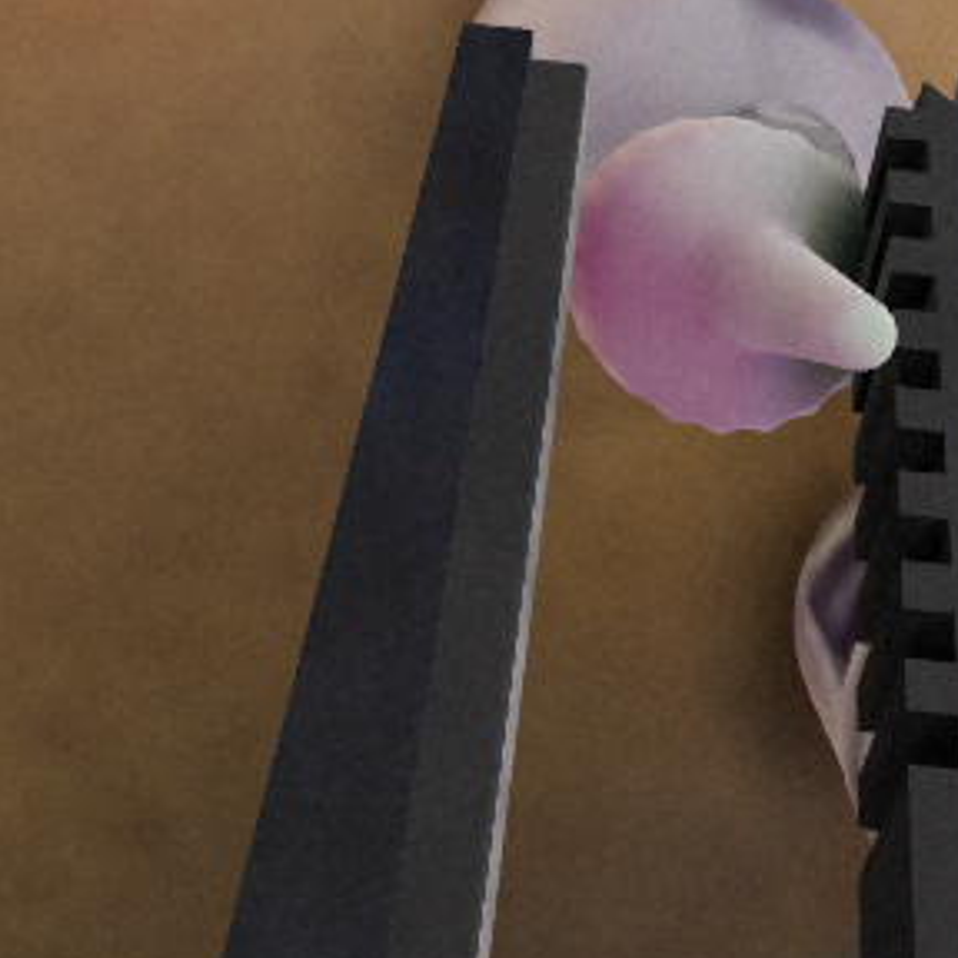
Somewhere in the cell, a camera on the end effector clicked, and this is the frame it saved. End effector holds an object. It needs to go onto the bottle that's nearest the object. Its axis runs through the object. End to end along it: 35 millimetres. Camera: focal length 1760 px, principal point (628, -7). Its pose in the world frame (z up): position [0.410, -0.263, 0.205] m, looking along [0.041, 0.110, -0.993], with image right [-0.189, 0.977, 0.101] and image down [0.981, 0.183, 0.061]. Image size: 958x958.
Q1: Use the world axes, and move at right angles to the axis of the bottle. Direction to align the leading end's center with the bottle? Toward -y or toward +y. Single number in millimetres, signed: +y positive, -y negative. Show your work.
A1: Move to the right ≈ 10.0 mm, along [-0.19, 0.98, 0.00]
Move toward the bottom of the picture ≈ 1.8 mm, along [0.98, 0.19, 0.00]
y: 10.0 × 0.98 + 1.8 × 0.19 = 10.1 mm
Answer: 10.1

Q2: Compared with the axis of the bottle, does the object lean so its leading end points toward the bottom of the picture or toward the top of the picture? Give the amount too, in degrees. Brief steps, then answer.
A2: Leading end at (701, 260)
30 mm back along its center line: (822, 317)
If it were straight, that would be at (804, 414)
The difference has a component of 95.4 px toward the top of the picture
At about 24.05 px/mm, that's 95.4 / 24.05 = 4.0 mm
Its rear end leans asin(4.0 / 30) = 8° that way, so its leading end points toward the bottom of the picture
Answer: down, 8°

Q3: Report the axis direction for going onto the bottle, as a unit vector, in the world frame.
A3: [0.00, 0.00, -1.00]

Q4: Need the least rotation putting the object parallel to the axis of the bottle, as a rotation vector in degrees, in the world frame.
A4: [0, 8, 0]

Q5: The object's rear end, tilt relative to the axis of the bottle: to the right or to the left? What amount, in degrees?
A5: right, 1°

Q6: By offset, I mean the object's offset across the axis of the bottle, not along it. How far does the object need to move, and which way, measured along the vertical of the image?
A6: 1.8 mm toward the bottom

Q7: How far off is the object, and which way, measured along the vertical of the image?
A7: 1.8 mm toward the top
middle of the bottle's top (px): (779, 200)
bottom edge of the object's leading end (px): (703, 406)
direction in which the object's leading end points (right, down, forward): [-0.13, 0.07, 0.99]
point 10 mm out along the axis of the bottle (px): (806, 226)

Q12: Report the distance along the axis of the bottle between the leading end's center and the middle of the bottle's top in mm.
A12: Unclear from nearly end-on: probably 26 to 40 mm. A look from the side would settle it.
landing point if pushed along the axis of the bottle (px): (646, 178)
